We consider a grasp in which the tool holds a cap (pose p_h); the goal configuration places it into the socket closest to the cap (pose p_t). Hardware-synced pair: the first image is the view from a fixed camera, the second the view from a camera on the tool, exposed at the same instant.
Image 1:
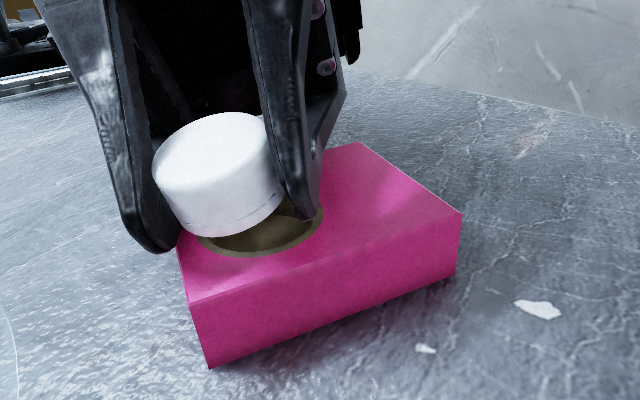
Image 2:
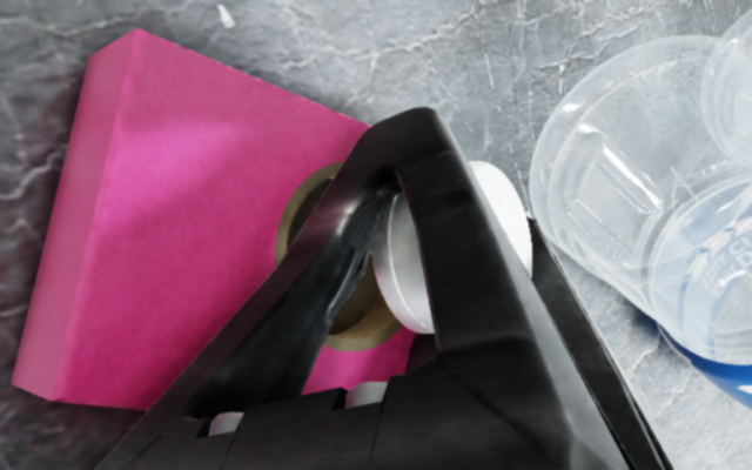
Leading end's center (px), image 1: [232, 194]
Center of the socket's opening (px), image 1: [259, 216]
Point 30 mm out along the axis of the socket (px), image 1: [242, 115]
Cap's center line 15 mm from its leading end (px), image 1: [210, 149]
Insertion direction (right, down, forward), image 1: [0.07, 0.85, 0.52]
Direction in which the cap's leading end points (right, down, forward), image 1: [0.20, 0.70, 0.68]
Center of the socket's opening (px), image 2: [356, 256]
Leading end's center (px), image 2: [419, 253]
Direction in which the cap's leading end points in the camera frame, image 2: [-0.79, 0.13, 0.59]
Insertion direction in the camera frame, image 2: [-0.63, 0.04, 0.77]
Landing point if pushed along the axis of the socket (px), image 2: [383, 253]
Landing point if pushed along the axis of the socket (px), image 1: [239, 226]
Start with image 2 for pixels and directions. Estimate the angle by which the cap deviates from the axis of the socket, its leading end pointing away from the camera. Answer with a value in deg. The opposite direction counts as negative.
-14
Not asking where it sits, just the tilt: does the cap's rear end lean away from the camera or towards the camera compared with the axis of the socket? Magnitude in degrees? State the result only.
Away, 14°
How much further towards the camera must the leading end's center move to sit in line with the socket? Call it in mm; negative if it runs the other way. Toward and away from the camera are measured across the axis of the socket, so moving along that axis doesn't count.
6.7
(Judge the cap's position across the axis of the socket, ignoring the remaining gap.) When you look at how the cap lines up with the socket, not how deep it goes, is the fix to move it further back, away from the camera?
No
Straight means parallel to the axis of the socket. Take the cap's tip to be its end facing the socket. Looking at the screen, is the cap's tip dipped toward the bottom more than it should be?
Yes
